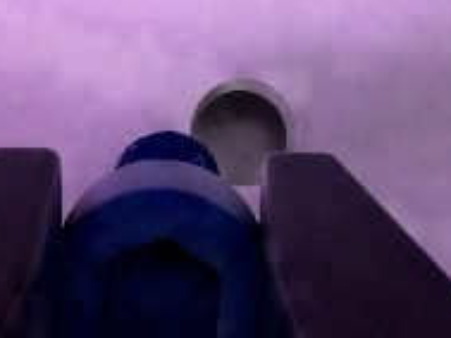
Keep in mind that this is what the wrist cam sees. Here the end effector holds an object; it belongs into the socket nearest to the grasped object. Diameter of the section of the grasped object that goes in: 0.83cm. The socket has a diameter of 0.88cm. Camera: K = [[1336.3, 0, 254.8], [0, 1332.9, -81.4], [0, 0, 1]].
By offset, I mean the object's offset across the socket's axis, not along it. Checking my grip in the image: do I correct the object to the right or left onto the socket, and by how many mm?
Right, 6.2 mm
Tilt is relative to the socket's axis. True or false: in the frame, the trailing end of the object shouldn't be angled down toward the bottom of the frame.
True
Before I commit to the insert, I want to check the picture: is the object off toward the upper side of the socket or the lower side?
It's off toward the lower side in the picture.
